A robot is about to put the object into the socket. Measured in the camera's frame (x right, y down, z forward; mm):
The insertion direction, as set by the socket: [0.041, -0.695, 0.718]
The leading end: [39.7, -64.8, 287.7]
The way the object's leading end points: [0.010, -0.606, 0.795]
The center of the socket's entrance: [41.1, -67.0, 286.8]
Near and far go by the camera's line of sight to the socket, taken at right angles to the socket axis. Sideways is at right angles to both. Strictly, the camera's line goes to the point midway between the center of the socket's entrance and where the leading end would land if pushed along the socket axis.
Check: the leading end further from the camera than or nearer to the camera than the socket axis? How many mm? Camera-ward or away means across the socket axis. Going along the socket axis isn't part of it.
2 mm further
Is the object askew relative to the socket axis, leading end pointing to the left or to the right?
Left
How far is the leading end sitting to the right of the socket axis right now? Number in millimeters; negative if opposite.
-2
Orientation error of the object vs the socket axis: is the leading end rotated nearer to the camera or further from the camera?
Further
